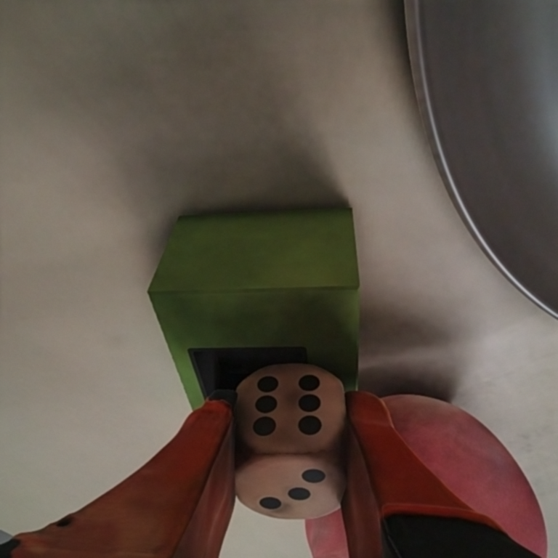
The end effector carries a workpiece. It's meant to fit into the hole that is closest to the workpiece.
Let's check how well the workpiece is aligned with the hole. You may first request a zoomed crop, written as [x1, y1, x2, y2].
[110, 220, 410, 520]
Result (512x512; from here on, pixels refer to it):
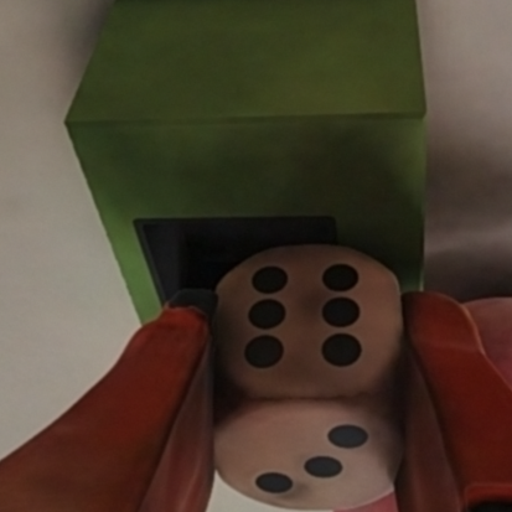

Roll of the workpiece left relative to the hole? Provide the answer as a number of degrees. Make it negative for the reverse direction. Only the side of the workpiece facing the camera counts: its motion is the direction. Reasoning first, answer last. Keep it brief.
Across its leading end, its midline runs from (231, 305) to (396, 300)
Matched to the hole, that would run from (231, 305) to (396, 300)
So it's rolled about 0°
So: 0

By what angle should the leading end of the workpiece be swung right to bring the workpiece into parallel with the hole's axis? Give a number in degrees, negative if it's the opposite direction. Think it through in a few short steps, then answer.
Leading end at (312, 302)
20 mm back along its center line: (310, 412)
If it were straight, that would be at (307, 418)
The difference has a component of 2.6 px right
At about 6.85 px/mm, that's 2.6 / 6.85 = 0.4 mm
Its tail end leans asin(0.4 / 20) = 1° that way, so its leading end points left
So: 1

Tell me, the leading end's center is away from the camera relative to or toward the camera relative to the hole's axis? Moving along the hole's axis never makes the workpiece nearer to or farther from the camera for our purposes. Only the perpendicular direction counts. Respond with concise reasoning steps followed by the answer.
Leading end at (312, 302), hole at (246, 282)
Gap along the axis ≈ 3.4 mm
Pushed straight in, it lands at (313, 286)
Its miss has a component of 2.6 px toward the camera
Scale that way ≈ 3.55 px/mm
Offset = 2.6 / 3.55 = 0.7 mm
So: Toward

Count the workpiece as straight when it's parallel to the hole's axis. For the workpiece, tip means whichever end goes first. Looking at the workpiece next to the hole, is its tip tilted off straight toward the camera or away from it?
Its tip is tilted off away from the camera.

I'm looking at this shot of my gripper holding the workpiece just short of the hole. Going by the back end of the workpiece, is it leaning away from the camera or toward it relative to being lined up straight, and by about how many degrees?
Toward the camera, 5°

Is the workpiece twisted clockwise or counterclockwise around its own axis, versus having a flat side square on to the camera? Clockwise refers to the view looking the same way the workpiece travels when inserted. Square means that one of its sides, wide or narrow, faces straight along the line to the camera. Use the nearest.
Counterclockwise
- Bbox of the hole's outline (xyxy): [140, 221, 338, 334]
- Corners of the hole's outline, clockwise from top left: (140, 223), (327, 221), (338, 334), (177, 333)
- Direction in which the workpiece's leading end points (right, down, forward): [0.04, -0.58, 0.81]
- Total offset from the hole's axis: 11.5 mm
